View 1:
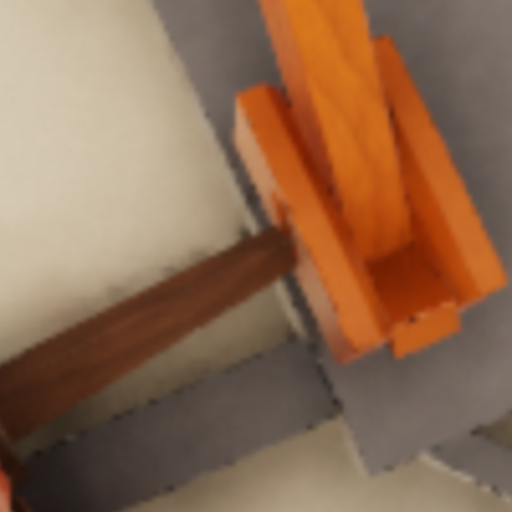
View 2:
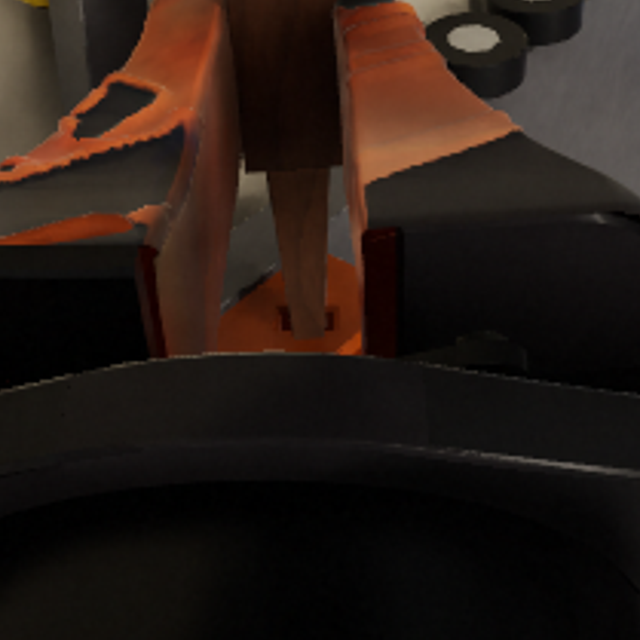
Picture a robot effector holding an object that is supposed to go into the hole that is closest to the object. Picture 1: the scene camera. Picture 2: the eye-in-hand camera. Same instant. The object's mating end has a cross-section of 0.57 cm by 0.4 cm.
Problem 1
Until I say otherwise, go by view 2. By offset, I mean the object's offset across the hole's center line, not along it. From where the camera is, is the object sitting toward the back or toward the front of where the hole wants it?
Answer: front
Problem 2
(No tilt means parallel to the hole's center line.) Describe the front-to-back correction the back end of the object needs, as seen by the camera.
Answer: Leaning away from the camera
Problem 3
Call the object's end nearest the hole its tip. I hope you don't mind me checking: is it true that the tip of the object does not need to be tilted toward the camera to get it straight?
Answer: No
